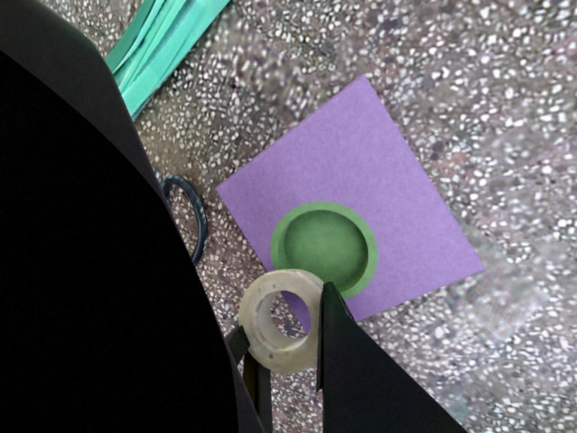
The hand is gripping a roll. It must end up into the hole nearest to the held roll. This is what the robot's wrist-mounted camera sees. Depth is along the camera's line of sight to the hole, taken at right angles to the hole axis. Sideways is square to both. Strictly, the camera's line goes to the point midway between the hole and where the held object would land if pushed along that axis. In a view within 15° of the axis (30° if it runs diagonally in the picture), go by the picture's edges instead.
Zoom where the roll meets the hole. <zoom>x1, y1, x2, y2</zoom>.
<zoom>130, 123, 440, 433</zoom>
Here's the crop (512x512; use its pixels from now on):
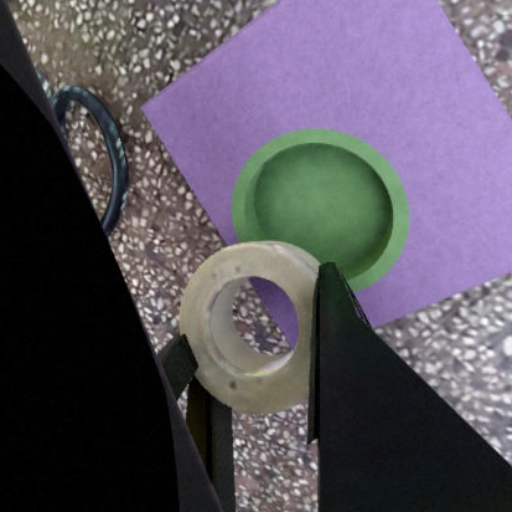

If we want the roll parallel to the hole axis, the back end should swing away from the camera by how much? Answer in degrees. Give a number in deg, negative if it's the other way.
18

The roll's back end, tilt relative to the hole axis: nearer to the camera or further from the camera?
Nearer

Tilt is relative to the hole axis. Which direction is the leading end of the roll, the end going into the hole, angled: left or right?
right

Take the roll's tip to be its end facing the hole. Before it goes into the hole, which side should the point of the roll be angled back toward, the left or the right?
It should be angled back toward the left.

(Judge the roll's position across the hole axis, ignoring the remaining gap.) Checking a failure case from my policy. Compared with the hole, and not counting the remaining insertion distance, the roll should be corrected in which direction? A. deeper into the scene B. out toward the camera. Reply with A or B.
B

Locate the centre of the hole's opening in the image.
(314, 215)

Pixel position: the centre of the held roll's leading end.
(270, 312)

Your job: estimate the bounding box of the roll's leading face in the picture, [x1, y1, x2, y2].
[206, 240, 342, 388]

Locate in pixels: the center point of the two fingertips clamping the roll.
(262, 312)

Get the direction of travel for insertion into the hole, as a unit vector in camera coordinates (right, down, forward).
[0.27, -0.17, 0.95]

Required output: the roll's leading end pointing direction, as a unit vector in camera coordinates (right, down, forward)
[0.30, 0.19, 0.94]

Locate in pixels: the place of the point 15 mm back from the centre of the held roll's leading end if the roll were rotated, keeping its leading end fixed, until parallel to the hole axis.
(256, 343)

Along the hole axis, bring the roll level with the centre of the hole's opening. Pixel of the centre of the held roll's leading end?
(278, 296)
